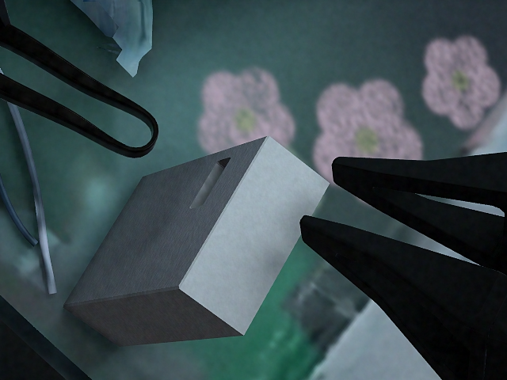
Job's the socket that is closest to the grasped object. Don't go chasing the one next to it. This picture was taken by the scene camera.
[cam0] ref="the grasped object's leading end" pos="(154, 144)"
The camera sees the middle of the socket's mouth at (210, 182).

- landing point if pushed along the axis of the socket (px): (208, 184)
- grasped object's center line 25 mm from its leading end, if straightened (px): (98, 101)

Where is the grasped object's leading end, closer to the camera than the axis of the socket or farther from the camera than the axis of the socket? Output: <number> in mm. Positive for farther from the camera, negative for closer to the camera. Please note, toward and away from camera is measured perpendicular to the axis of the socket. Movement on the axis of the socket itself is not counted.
+0.1

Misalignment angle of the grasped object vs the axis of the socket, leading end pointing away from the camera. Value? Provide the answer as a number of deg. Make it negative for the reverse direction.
-18

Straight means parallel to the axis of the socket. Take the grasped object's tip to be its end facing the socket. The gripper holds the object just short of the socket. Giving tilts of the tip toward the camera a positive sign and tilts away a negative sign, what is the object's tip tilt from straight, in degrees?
+18°
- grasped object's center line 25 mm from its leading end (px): (91, 109)

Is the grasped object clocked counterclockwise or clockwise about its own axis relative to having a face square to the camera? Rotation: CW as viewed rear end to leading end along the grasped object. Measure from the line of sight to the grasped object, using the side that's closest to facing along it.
counterclockwise
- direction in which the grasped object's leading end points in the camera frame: [0.88, 0.48, 0.01]
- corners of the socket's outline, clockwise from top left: (217, 161), (231, 156), (202, 205), (188, 209)

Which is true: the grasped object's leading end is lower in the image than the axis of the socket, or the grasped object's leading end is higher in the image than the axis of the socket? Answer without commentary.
lower

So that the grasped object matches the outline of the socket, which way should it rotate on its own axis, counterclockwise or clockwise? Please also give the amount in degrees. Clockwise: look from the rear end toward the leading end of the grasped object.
2° counterclockwise
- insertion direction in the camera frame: [0.76, 0.58, 0.31]
